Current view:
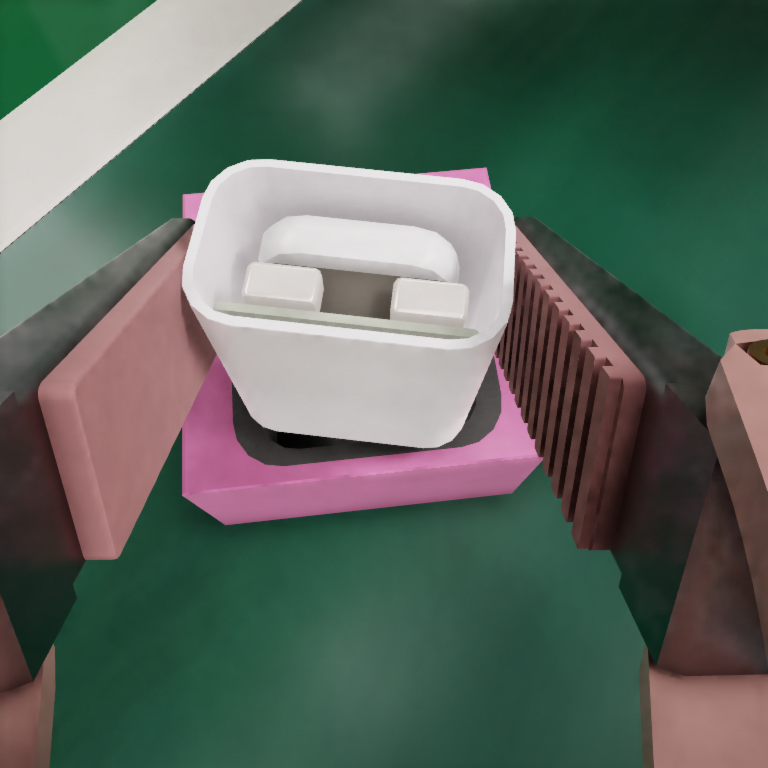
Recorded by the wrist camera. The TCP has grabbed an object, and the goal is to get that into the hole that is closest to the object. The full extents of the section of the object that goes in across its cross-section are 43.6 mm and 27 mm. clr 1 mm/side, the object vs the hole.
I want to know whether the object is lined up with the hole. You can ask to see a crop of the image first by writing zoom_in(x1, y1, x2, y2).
zoom_in(130, 140, 590, 600)
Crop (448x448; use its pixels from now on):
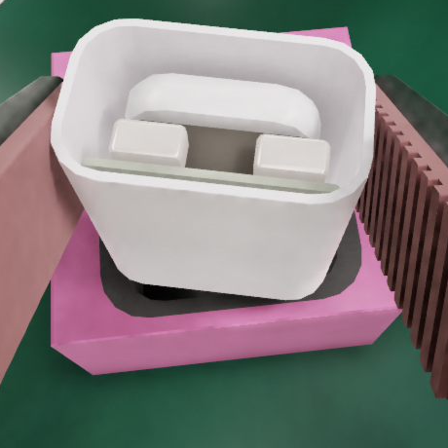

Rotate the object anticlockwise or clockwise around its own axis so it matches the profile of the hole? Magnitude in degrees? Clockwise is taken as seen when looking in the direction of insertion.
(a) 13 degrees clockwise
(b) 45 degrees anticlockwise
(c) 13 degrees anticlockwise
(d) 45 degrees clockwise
c

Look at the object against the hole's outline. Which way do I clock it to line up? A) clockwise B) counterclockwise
B

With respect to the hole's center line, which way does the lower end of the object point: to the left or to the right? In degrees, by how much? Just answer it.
1 degree left

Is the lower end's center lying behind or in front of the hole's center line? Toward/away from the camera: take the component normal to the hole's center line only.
in front

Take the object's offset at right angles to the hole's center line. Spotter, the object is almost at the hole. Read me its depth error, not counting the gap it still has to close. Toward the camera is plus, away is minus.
+3 mm

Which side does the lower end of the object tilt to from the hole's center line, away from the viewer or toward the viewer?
toward

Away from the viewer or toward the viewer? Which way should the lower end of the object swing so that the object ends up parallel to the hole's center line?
away

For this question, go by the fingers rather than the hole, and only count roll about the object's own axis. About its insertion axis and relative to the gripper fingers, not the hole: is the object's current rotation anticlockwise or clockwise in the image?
clockwise

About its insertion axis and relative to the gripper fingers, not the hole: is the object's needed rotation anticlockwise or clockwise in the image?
anticlockwise

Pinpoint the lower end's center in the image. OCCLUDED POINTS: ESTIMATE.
[223, 234]

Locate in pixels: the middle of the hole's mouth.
[228, 229]

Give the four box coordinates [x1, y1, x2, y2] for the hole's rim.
[122, 164, 337, 300]

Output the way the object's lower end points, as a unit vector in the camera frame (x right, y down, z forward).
[-0.02, 0.39, 0.92]

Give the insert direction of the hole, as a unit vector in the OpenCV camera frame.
[0.00, 0.36, 0.93]

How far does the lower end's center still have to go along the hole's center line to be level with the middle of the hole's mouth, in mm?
6 mm

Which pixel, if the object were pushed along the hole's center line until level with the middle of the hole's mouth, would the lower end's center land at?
[224, 244]

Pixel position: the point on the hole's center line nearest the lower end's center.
[227, 218]
